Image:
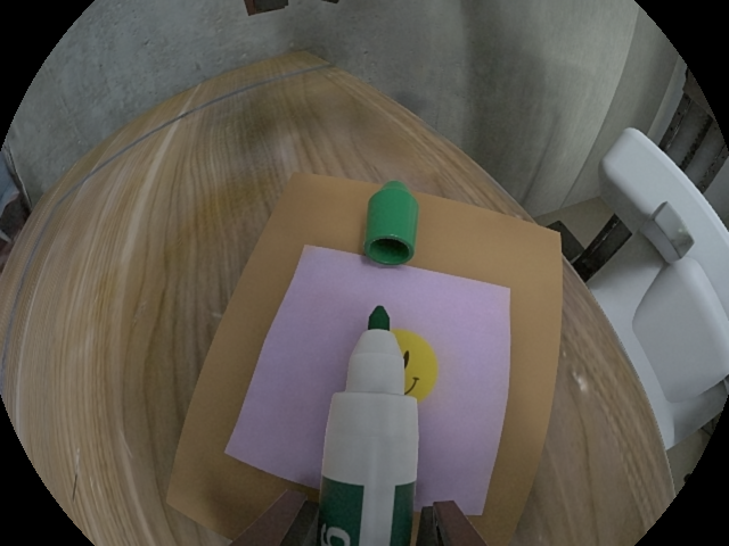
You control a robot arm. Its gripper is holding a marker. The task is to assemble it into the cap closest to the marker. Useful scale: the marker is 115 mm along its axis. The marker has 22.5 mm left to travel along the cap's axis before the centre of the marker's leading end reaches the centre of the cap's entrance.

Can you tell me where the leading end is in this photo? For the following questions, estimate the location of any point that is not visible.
(379, 306)
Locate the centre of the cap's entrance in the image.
(388, 251)
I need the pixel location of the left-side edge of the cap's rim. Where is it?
(368, 249)
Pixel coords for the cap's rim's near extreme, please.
(390, 239)
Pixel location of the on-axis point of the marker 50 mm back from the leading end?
(364, 531)
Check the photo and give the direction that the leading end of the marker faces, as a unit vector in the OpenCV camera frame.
[0.07, -0.83, 0.56]
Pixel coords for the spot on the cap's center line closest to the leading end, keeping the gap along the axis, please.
(380, 320)
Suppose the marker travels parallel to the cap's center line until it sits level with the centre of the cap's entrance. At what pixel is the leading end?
(388, 232)
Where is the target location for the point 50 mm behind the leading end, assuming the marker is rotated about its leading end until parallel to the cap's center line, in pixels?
(347, 525)
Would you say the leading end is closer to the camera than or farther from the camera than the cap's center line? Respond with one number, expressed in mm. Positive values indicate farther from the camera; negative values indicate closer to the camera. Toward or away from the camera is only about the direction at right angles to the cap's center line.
-9
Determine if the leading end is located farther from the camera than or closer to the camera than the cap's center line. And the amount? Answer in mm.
closer, 9 mm
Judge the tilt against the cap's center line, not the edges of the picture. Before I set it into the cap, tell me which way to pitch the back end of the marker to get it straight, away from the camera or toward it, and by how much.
Away from the camera by 2.7°
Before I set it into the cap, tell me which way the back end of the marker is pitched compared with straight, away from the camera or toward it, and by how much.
Toward the camera by 2.7°
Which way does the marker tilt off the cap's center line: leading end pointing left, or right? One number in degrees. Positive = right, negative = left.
-3.9
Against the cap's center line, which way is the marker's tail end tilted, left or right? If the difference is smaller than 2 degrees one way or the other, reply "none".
right
